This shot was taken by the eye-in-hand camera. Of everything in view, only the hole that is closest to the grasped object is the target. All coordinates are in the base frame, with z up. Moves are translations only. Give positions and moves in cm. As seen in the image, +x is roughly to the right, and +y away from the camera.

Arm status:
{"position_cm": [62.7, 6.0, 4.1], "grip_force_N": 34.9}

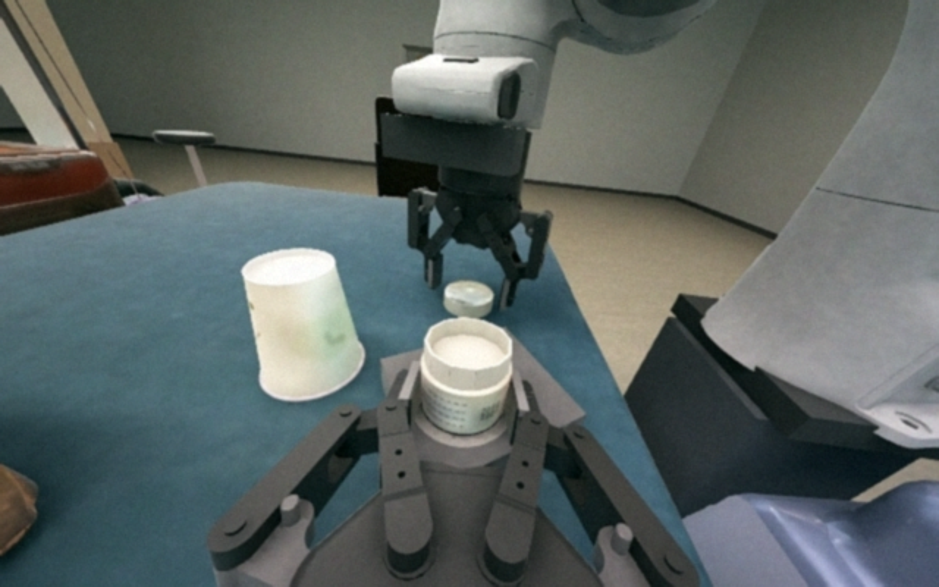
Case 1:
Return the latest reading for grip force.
34.9 N
